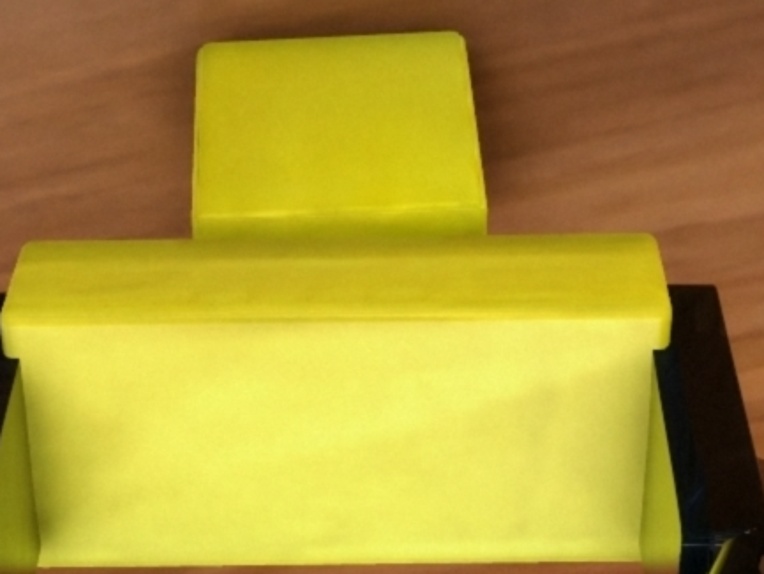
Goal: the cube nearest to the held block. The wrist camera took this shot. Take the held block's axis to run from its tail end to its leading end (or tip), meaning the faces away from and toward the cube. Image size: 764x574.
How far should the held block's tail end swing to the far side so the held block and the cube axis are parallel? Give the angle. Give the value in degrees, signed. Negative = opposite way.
11
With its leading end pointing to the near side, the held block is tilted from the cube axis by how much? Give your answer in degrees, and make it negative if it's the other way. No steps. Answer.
-11
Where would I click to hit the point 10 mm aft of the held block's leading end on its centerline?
(339, 417)
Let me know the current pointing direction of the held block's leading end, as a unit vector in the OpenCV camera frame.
[0.02, -0.54, 0.84]
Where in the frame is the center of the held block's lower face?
(340, 361)
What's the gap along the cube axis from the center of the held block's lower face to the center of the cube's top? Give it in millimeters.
5.9 mm
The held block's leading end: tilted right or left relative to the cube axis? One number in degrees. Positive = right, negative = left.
3
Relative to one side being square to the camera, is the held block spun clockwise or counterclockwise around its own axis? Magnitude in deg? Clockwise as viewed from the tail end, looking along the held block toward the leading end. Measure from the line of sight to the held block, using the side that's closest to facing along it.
counterclockwise, 3 degrees
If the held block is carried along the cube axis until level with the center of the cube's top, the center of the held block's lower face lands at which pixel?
(338, 322)
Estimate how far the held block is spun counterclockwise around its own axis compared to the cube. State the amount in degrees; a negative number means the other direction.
-1
